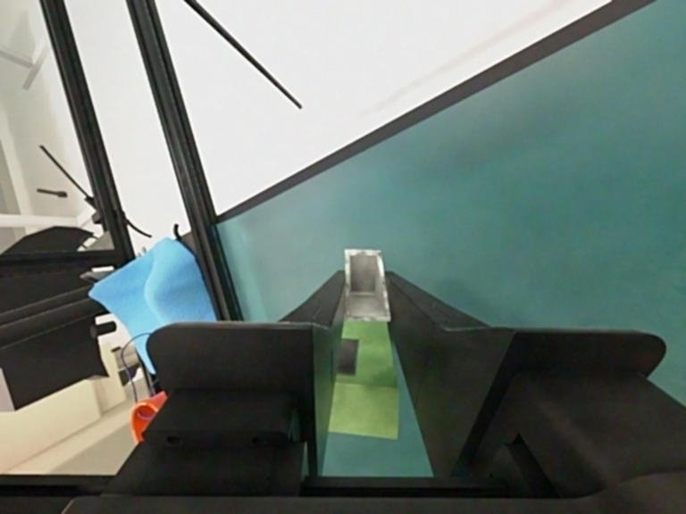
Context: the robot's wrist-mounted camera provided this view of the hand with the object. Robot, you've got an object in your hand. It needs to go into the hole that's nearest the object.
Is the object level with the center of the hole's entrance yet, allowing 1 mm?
No
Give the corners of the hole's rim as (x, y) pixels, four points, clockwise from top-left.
[325, 338], [357, 340], [353, 373], [312, 370]
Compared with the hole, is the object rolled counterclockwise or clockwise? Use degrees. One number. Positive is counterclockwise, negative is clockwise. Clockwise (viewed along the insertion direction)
8.0
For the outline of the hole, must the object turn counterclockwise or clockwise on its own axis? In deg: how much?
Clockwise, 8.0°
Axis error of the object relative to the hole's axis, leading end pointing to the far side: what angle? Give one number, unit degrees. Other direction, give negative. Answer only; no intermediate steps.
1.4
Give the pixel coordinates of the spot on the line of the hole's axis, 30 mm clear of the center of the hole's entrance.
[338, 298]
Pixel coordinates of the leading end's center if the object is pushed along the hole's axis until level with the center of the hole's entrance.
[363, 361]
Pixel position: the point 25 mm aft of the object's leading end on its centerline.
[365, 258]
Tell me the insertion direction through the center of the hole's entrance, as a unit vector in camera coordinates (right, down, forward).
[-0.01, 0.99, 0.10]
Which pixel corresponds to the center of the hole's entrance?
[337, 353]
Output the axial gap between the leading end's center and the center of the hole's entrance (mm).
27.3 mm
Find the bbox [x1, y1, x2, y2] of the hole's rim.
[312, 338, 357, 373]
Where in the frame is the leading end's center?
[364, 308]
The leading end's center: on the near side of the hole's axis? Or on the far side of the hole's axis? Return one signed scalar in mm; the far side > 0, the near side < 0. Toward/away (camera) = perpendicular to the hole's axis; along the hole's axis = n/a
-6.9
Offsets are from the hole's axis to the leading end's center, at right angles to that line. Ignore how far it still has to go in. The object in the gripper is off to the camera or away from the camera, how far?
To the camera, 6.9 mm.
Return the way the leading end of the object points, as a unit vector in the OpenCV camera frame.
[-0.01, 0.99, 0.13]
